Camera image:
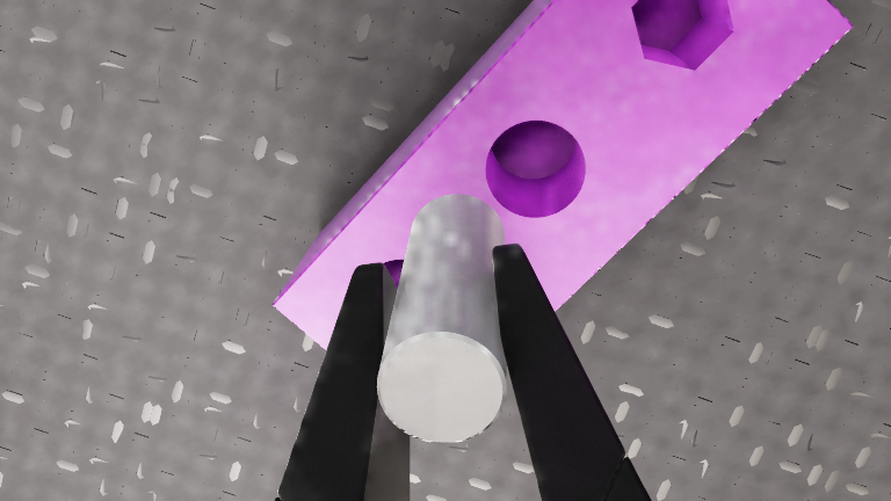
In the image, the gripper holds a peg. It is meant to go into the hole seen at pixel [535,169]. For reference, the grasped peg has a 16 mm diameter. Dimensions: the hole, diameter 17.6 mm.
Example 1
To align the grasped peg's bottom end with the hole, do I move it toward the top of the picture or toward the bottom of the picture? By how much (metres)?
0.0094 m up
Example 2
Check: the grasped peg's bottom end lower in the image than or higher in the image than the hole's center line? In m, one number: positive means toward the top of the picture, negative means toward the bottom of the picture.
-0.0094
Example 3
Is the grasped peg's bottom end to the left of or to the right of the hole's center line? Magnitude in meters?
0.0130 m left
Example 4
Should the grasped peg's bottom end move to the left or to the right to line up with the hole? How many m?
0.0130 m right
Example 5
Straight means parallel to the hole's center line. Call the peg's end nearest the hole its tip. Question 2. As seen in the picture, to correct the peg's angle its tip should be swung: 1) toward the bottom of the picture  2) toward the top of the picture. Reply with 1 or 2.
1
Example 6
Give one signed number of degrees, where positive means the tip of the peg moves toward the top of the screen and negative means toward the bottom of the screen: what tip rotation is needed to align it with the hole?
-5.5
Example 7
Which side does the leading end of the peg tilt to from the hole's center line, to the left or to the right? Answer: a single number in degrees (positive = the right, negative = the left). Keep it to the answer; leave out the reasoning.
-1.0
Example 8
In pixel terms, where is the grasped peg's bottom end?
(457, 237)
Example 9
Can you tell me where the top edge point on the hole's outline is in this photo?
(536, 120)
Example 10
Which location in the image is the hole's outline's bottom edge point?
(534, 217)
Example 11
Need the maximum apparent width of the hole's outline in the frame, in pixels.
100
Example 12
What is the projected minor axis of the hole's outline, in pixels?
97
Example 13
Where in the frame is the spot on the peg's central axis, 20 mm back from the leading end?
(452, 288)
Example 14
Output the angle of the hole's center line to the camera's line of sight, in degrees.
13.2
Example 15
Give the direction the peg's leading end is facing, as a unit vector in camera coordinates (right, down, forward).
[0.05, -0.40, 0.92]
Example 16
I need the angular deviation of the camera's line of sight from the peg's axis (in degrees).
22.8
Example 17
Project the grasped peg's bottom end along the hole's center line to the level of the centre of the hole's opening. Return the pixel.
(461, 219)
